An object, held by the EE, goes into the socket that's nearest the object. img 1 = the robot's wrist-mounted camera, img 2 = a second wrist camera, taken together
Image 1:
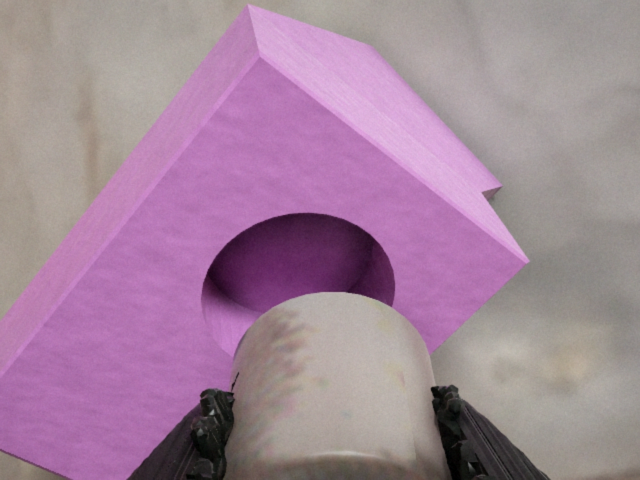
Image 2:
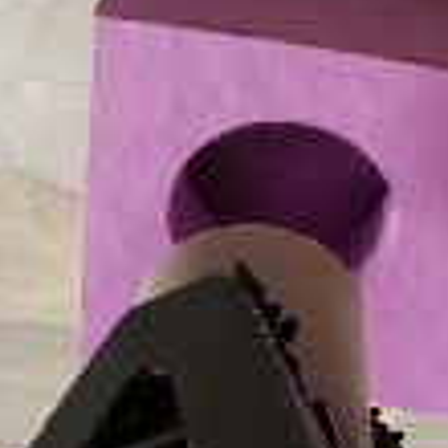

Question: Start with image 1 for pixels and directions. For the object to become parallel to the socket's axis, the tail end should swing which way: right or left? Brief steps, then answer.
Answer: Leading end at (331, 370)
10 mm back along its center line: (332, 421)
If it were straight, that would be at (343, 421)
The difference has a component of 10.1 px left
At about 7.74 px/mm, that's 10.1 / 7.74 = 1.3 mm
Its tail end leans asin(1.3 / 10) = 7° that way, so its leading end points right
=> Right
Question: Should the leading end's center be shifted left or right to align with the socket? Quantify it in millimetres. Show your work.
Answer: Leading end at (331, 370), socket at (299, 298)
Gap along the axis ≈ 20.7 mm
Pushed straight in, it lands at (311, 288)
Its miss has a component of 14.0 px right
Scale that way ≈ 6.1 px/mm
Offset = 14.0 / 6.1 = 2.3 mm
=> Left, 2.3 mm
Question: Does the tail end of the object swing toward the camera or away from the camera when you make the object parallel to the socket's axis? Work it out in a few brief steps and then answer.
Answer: If it were straight, the object would be seen about 41° from end-on
It's seen about 40° from end-on
Its tail end leans 41 - 40 = 1° toward the camera, so its leading end points away from the camera
=> Away
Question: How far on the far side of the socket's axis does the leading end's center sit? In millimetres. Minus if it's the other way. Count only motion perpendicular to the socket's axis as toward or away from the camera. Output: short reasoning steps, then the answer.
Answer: Image 1: leading end at (331, 370), socket at (299, 298)
Image 2: leading end at (250, 308), socket at (281, 223)
Let g be the gap along the axis, d the offset away from image 1's camera, and s the offset to the right in image 1
s ≈ 2.3 mm
In image 1 it looks 10.8 mm out along the axis: 0.58 g + 0.81 d - 0.01 s = 10.8
In image 2 it looks 10.8 mm out along the axis: 0.54 g - 0.62 d - 0.56 s = 10.8
Solving: g = 20.7 mm, d = -1.5 mm
=> -1.5
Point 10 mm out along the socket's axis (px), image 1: (307, 335)
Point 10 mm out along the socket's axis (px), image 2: (277, 264)
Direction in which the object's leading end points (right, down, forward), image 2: [0.04, -0.71, 0.70]
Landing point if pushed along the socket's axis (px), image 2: (263, 218)
